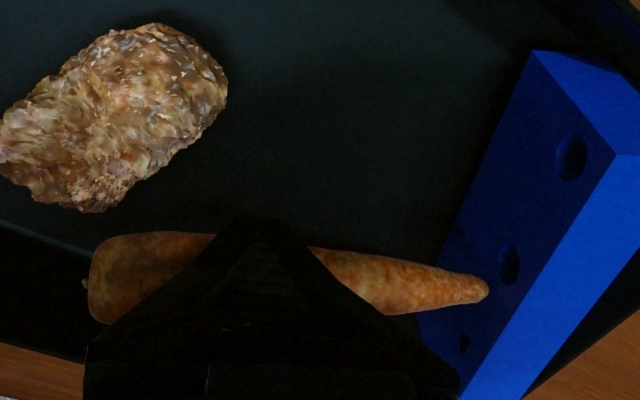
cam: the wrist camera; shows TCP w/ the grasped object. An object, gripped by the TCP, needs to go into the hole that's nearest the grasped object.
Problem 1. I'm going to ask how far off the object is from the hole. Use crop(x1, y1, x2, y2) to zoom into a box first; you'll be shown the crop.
crop(320, 180, 540, 400)
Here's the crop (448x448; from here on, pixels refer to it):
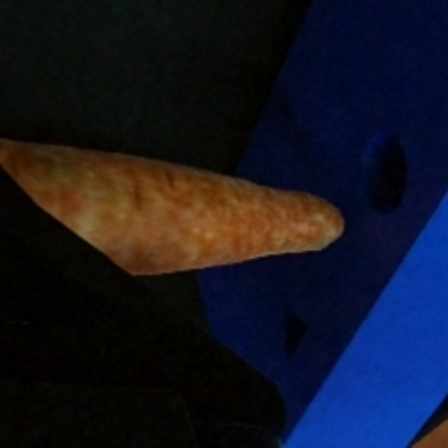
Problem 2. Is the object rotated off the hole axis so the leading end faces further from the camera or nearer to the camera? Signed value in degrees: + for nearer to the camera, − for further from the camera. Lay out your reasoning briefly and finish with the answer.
If it were straight, the object would be seen about 62° from end-on
It's seen about 56° from end-on
Its back end leans 62 - 56 = 6° nearer to the camera, so its leading end points further from the camera
So: -6
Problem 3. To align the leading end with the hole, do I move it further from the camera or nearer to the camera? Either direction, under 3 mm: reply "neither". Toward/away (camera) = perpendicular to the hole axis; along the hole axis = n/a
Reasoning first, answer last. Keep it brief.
Leading end at [341, 223], hole at [383, 171]
Gap along the axis ≈ 1.4 mm
Pushed straight in, it lands at [349, 223]
Its miss has a component of 35.0 px further from the camera
Scale that way ≈ 3.13 px/mm
Offset = 35.0 / 3.13 = 11.2 mm
So: Nearer
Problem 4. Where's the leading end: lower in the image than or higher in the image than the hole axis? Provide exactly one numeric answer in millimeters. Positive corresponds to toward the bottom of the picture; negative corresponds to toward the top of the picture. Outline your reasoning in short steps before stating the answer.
Leading end at [341, 223], hole at [383, 171]
Gap along the axis ≈ 1.4 mm
Pushed straight in, it lands at [349, 223]
Its miss has a component of 52.2 px toward the bottom of the picture
Scale that way ≈ 6.16 px/mm
Offset = 52.2 / 6.16 = 8.5 mm
So: 8.5
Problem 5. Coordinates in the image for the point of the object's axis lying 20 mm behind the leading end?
[235, 220]
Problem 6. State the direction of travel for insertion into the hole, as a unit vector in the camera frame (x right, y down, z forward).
[0.98, 0.05, 0.19]
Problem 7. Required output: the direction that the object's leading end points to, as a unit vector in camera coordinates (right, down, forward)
[0.95, 0.07, 0.29]
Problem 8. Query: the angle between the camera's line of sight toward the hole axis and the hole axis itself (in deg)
60
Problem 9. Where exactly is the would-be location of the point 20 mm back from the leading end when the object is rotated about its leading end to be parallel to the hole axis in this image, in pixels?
[229, 221]
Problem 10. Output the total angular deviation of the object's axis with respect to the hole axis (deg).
6
